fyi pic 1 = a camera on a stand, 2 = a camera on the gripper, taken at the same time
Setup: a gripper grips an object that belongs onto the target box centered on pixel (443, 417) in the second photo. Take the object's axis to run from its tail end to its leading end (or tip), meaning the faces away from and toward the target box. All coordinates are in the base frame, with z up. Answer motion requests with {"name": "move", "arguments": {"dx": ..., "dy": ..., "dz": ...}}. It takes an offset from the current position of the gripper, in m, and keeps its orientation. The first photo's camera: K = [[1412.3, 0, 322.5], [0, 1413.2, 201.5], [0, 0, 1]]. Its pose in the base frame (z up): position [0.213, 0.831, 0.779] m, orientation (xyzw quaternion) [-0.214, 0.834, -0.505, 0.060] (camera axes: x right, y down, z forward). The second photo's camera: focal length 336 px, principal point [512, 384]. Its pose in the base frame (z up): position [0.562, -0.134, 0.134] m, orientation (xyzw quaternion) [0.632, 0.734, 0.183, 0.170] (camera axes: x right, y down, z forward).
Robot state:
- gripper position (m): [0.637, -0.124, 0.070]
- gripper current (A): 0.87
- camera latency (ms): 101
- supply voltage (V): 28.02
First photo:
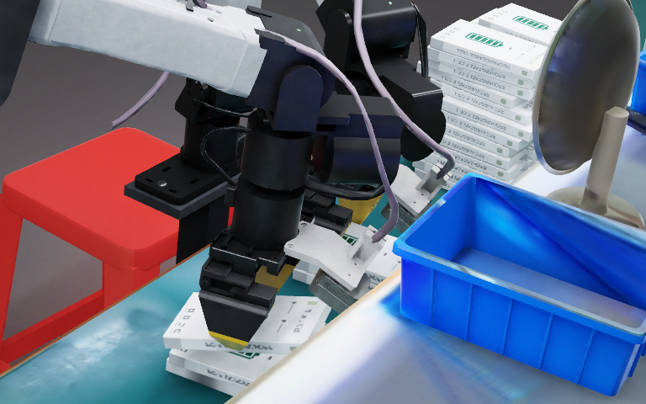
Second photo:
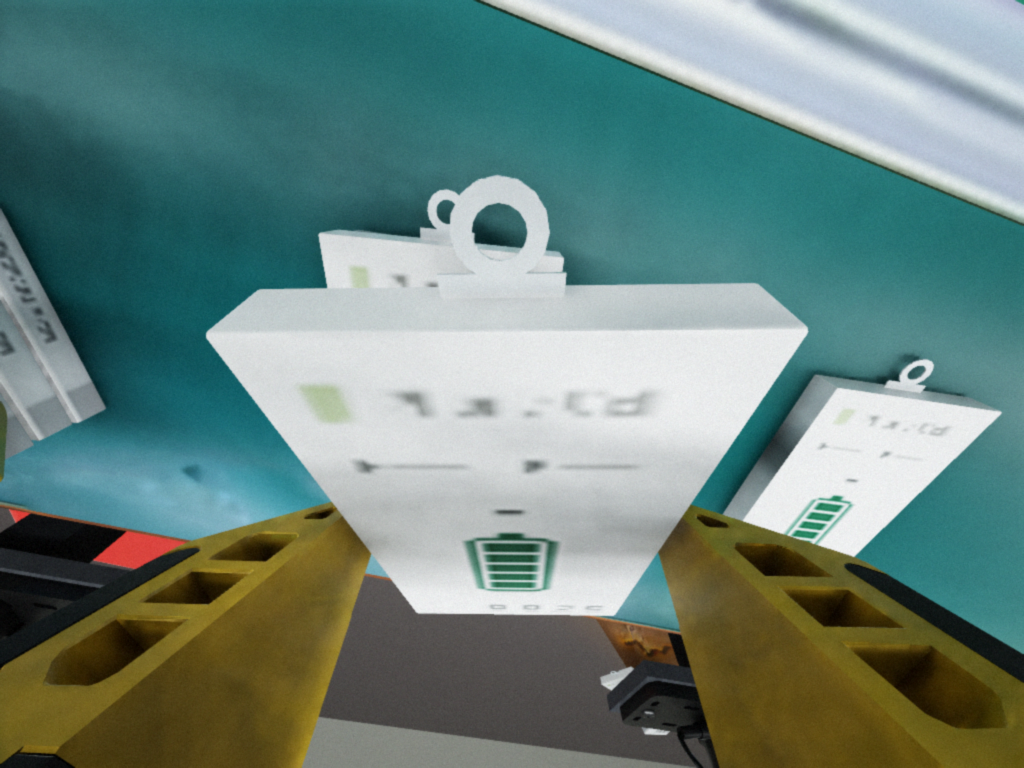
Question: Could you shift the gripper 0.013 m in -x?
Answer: {"name": "move", "arguments": {"dx": -0.013, "dy": 0.000, "dz": 0.000}}
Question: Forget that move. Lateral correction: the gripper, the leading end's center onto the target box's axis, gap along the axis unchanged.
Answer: {"name": "move", "arguments": {"dx": 0.007, "dy": -0.028, "dz": 0.000}}
